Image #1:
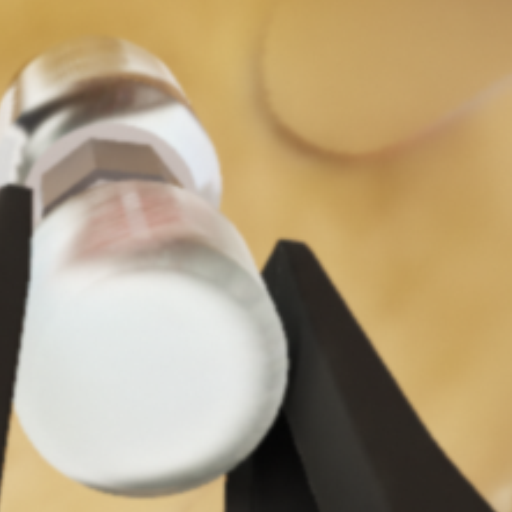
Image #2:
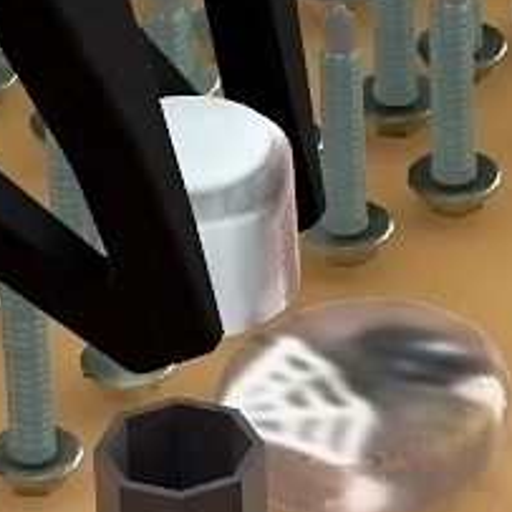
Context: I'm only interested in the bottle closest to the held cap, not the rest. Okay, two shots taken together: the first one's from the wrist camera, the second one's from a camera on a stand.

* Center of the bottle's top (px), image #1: [118, 249]
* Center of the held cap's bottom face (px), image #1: [133, 301]
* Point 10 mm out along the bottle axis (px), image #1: [124, 275]
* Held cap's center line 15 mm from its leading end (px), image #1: [146, 357]
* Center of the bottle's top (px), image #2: [179, 446]
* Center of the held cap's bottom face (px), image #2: [192, 279]
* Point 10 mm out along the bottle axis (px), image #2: [175, 383]
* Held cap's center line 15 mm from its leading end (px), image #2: [188, 181]
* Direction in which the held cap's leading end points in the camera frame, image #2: [0.02, 0.81, 0.59]
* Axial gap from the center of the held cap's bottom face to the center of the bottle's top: 26 mm
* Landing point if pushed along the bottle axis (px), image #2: [200, 448]
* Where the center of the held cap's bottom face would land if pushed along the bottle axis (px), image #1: [116, 228]
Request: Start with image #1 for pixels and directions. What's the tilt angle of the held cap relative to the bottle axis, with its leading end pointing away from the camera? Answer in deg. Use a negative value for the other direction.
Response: 0
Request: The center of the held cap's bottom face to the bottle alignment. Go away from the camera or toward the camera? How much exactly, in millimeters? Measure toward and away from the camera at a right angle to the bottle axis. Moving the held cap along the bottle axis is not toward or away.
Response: 3 mm away
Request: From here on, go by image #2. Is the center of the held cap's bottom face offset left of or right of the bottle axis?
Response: Right
